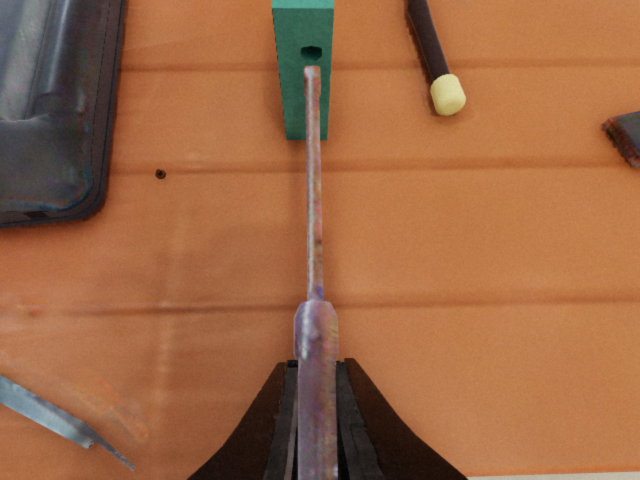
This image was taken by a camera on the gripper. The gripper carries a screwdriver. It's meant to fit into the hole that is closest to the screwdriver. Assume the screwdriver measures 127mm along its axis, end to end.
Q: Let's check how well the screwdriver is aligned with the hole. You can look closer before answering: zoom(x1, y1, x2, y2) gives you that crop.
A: zoom(250, 0, 390, 140)
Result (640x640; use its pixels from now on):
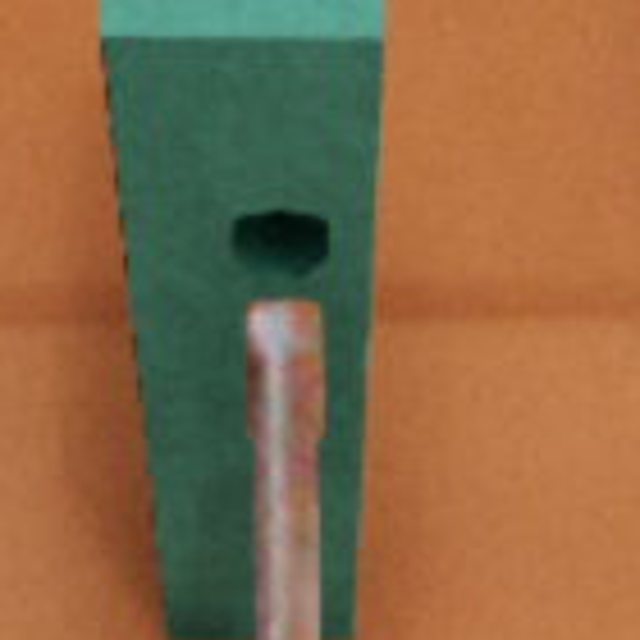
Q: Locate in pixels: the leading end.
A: (283, 309)
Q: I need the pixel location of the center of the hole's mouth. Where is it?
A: (280, 247)
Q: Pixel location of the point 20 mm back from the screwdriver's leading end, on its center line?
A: (287, 568)
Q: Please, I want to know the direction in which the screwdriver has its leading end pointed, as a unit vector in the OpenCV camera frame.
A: [-0.02, -0.97, 0.24]
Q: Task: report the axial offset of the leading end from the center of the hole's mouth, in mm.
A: 7.6 mm
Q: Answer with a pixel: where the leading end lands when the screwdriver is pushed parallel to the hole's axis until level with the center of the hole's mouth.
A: (283, 228)
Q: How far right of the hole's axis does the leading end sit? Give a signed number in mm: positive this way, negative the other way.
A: +0.2
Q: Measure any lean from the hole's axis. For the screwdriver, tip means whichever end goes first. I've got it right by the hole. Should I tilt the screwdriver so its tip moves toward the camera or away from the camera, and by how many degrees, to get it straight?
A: Tip away from the camera, 8°
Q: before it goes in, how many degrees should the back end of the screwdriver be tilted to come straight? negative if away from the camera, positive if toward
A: +8°
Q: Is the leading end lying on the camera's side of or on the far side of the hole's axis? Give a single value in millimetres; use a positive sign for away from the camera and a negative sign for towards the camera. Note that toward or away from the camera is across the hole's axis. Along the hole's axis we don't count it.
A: -1.5
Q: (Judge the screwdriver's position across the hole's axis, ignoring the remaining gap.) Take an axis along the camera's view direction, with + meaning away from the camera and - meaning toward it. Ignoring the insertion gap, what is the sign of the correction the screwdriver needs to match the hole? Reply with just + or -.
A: +
